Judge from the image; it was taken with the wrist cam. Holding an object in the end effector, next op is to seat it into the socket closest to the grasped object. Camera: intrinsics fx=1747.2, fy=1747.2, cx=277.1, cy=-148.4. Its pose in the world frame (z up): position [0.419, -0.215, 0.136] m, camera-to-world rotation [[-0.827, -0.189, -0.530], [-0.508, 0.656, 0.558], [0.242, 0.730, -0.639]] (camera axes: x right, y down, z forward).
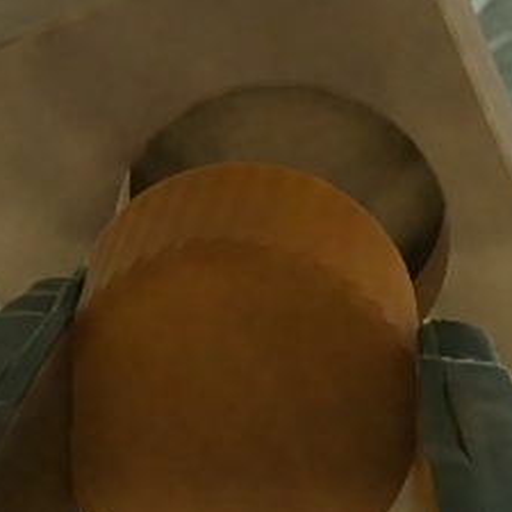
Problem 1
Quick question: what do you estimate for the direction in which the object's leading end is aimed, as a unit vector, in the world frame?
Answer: [-0.52, 0.41, -0.75]

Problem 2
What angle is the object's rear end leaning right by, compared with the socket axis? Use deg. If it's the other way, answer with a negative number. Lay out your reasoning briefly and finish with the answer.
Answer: Leading end at (245, 326)
10 mm back along its center line: (237, 384)
If it were straight, that would be at (236, 391)
The difference has a component of 0.7 px right
At about 13.12 px/mm, that's 0.7 / 13.12 = 0.1 mm
Its rear end leans asin(0.1 / 10) = 1° that way, so its leading end points left
So: 1

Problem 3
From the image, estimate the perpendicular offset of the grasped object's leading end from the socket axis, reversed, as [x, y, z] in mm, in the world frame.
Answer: [-1.1, -3.4, -0.8]

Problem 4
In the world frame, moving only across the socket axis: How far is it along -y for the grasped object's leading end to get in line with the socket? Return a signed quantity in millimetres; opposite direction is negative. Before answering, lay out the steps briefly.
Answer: Move right ≈ 2.2 mm, along [-0.83, -0.44, 0.34]
Move to the far side ≈ -3.0 mm, along [-0.22, 0.83, 0.52]
y: 2.2 × -0.44 + -3.0 × 0.83 = -3.5 mm
So: 3.5

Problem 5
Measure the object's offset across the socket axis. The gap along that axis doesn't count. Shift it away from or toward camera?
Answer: Toward

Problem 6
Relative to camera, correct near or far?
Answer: Near

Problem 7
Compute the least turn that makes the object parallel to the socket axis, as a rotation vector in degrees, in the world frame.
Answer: [-3, -1, 1]

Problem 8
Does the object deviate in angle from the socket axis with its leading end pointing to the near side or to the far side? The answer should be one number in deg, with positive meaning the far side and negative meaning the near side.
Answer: 3

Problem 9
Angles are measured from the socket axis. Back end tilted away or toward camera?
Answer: toward
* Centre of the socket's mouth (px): (281, 238)
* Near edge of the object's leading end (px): (265, 163)
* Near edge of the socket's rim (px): (301, 82)
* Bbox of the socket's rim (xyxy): [116, 81, 449, 389]
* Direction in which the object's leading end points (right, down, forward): [0.04, -0.18, 0.98]
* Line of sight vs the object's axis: 26 degrees
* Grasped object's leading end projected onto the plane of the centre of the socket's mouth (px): (253, 266)
